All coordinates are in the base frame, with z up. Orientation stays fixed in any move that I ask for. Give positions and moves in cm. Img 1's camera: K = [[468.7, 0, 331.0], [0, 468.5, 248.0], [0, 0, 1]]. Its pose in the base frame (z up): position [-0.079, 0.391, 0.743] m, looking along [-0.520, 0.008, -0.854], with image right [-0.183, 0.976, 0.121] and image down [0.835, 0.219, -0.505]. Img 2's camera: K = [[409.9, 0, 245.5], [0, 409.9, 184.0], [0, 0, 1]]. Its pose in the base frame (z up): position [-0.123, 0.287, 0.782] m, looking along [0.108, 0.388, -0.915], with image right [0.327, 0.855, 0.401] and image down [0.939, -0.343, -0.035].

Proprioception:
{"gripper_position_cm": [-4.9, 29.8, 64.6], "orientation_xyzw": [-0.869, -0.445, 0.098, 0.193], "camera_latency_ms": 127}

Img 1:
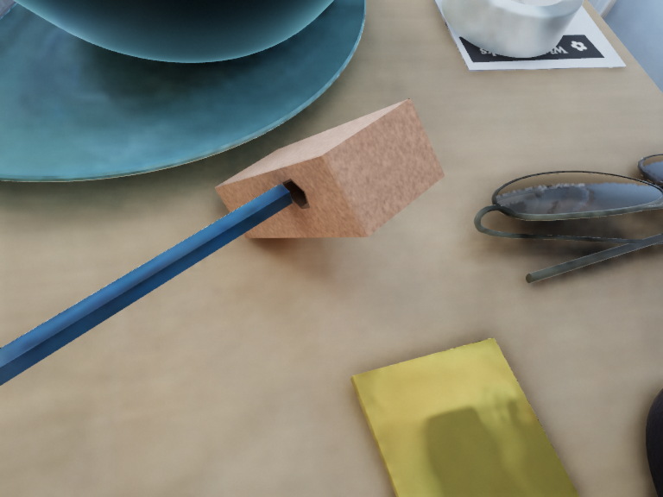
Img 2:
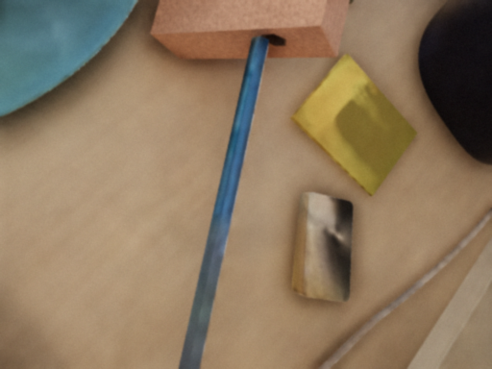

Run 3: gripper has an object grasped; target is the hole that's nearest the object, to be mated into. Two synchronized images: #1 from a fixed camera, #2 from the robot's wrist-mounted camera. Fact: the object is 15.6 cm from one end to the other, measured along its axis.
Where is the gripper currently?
[-4.9, 29.8, 64.6]
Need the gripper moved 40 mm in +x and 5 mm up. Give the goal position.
[-0.9, 29.8, 65.1]
